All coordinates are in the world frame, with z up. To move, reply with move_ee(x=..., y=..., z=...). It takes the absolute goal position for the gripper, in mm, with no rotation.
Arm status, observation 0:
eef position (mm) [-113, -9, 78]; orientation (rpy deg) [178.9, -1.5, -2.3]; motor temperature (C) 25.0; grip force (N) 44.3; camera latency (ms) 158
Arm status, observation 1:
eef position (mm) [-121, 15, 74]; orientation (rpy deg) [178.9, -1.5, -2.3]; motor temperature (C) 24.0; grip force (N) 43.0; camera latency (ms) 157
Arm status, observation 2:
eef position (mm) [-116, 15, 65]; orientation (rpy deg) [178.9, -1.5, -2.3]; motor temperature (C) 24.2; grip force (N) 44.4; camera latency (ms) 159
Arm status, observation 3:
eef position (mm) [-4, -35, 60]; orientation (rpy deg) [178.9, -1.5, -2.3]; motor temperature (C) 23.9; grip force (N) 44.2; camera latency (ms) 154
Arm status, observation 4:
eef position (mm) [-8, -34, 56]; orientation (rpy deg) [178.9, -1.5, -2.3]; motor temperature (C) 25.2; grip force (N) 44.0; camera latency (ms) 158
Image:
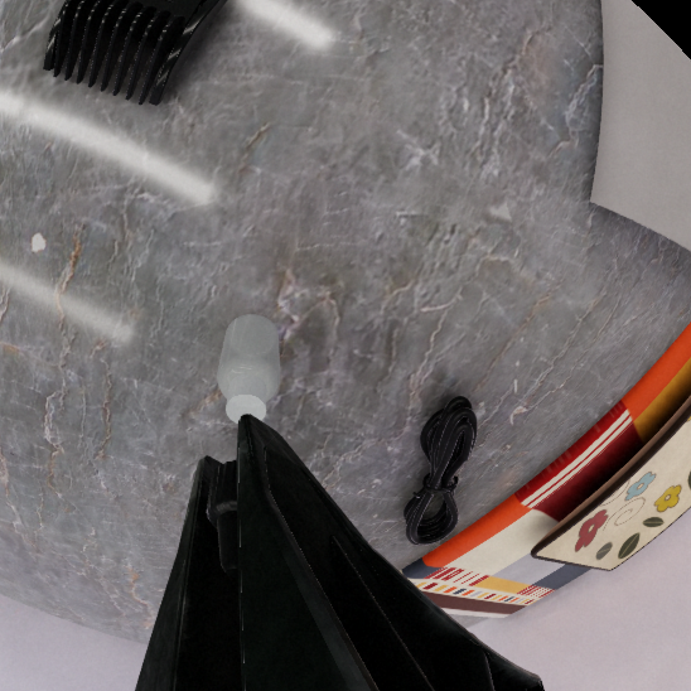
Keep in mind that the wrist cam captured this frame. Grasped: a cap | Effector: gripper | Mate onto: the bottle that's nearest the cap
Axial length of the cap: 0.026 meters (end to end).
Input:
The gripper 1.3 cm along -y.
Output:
move_ee(x=-8, y=-47, z=56)
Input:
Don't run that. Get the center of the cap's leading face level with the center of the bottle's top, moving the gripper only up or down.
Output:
move_ee(x=-8, y=-34, z=33)
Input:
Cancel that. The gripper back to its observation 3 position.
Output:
move_ee(x=-4, y=-35, z=60)
